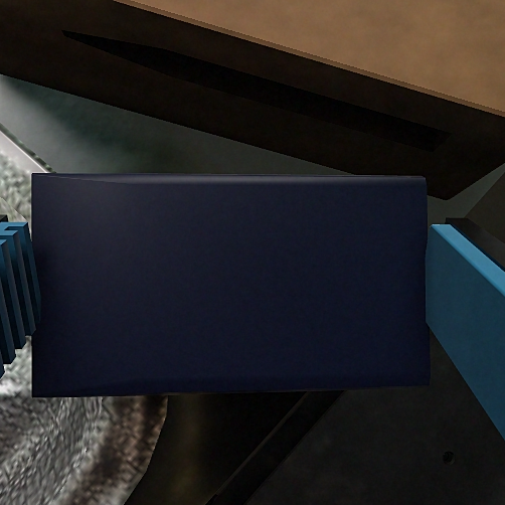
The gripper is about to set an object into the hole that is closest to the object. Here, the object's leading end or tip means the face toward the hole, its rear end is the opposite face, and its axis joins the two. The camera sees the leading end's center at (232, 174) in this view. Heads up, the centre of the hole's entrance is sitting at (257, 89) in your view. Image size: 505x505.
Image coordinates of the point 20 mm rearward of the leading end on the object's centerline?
(234, 295)
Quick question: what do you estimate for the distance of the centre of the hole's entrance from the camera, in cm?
9.9 cm
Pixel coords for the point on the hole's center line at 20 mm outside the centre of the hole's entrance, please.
(227, 199)
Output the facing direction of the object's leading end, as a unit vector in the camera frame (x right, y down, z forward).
[-0.01, -1.00, 0.02]
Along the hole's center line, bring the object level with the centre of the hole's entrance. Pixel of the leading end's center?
(257, 87)
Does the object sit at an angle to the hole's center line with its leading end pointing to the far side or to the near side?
near side
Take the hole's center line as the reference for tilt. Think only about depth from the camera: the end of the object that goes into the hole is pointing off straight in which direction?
Toward the camera
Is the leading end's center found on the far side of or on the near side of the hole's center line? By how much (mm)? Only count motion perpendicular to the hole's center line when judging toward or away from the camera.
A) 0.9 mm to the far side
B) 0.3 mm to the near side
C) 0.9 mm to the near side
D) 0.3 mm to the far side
C
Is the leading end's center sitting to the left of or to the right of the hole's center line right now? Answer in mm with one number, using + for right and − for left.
-0.1
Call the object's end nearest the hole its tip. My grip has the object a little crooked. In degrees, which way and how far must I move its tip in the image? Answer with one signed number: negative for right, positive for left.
-16°
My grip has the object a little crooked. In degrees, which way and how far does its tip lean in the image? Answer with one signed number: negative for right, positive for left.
16°
